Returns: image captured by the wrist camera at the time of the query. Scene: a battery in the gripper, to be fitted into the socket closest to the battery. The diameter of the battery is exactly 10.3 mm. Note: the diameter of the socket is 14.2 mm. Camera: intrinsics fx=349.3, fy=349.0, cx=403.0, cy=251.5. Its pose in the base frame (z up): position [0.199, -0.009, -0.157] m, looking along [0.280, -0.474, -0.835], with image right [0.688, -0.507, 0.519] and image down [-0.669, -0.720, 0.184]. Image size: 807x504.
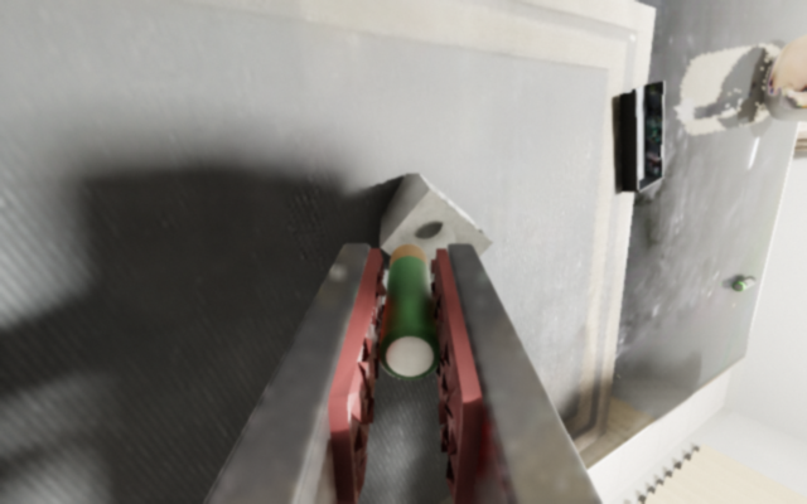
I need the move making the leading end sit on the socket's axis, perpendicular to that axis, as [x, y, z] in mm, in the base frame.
[6.4, -4.5, 4.3]
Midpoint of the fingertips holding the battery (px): [408, 283]
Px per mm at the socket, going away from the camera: 2.9
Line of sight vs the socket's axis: 19°
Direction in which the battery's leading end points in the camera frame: [0.01, -0.34, 0.94]
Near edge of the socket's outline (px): [428, 221]
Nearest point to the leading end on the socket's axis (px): [440, 258]
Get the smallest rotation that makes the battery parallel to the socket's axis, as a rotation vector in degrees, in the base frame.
[2, 3, 0]
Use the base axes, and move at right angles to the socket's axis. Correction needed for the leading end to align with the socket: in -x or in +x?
+x
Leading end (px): [408, 259]
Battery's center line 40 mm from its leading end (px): [409, 341]
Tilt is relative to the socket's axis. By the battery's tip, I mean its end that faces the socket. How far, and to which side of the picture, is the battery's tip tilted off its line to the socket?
3° to the right
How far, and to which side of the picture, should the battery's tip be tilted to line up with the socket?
3° to the left
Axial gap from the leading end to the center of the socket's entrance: 14.6 mm
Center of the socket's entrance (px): [433, 242]
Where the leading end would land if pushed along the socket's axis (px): [406, 243]
